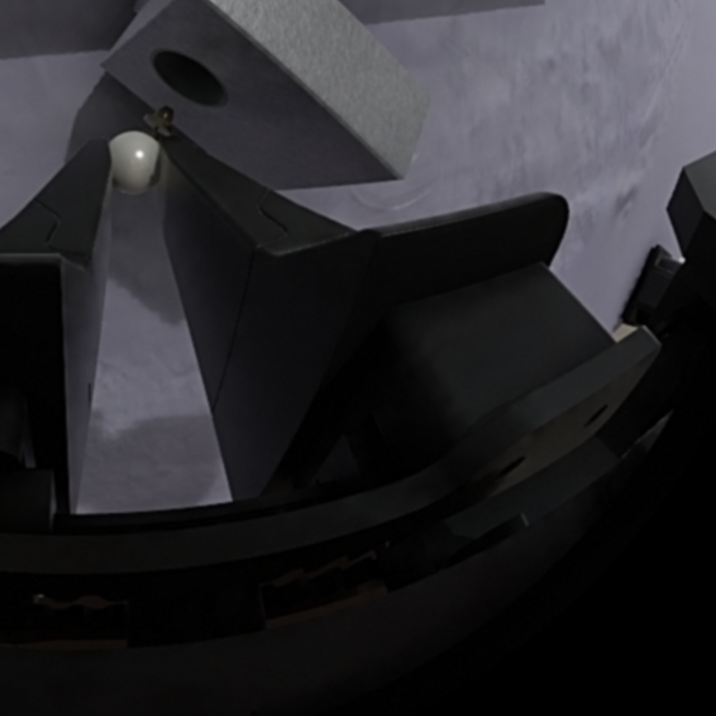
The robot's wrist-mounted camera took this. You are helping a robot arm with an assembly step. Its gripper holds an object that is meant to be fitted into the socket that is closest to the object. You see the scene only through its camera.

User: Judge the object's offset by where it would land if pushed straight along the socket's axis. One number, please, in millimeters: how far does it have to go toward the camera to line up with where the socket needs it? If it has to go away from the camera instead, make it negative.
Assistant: +6.3 mm
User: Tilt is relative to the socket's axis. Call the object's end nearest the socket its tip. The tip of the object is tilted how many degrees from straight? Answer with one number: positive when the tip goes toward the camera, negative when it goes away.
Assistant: +7°
